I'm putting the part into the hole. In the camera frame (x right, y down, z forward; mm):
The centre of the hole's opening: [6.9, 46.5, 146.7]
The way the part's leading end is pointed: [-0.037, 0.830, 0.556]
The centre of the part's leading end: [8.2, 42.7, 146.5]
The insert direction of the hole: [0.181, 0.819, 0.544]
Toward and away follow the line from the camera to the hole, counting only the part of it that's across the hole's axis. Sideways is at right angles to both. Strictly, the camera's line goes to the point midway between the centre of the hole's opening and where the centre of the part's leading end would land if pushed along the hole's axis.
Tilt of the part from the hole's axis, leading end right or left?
left
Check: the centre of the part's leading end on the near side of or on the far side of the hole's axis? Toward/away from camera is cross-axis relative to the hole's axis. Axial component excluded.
far side
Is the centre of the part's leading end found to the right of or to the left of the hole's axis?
right
